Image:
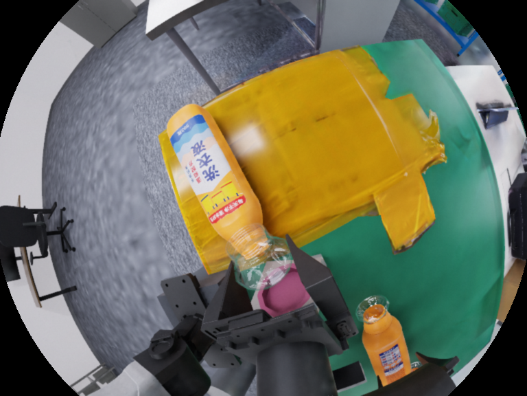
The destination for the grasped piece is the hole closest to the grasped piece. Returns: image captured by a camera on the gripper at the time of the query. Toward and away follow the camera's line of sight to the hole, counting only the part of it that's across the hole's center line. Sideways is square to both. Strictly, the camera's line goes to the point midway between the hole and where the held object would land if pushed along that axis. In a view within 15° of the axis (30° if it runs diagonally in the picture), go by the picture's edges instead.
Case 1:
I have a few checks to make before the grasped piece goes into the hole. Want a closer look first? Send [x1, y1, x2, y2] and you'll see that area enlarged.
[220, 210, 350, 340]
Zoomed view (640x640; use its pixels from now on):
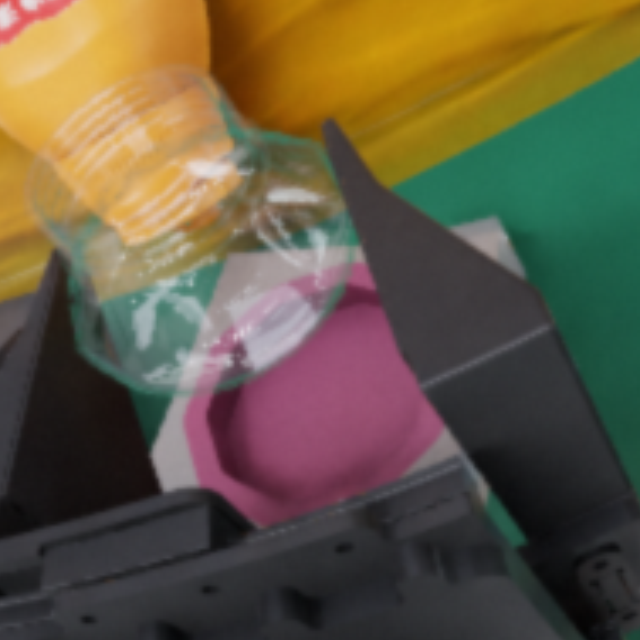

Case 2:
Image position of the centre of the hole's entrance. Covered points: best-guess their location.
[314, 387]

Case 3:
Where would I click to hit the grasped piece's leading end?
[224, 275]

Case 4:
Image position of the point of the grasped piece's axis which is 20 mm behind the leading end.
[177, 218]

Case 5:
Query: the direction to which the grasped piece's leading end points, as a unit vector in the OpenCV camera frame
[0.47, 0.78, 0.41]

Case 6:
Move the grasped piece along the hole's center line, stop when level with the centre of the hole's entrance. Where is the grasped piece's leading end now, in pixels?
[355, 405]

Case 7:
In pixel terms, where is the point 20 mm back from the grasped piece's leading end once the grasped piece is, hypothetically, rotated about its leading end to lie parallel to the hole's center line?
[172, 221]

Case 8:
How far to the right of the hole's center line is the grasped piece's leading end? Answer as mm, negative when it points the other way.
3.9

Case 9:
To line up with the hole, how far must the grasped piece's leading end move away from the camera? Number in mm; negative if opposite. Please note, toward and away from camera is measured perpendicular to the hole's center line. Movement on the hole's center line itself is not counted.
14.3

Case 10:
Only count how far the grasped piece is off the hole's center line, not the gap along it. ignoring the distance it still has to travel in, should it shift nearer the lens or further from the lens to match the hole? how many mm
further from the lens, 14.3 mm
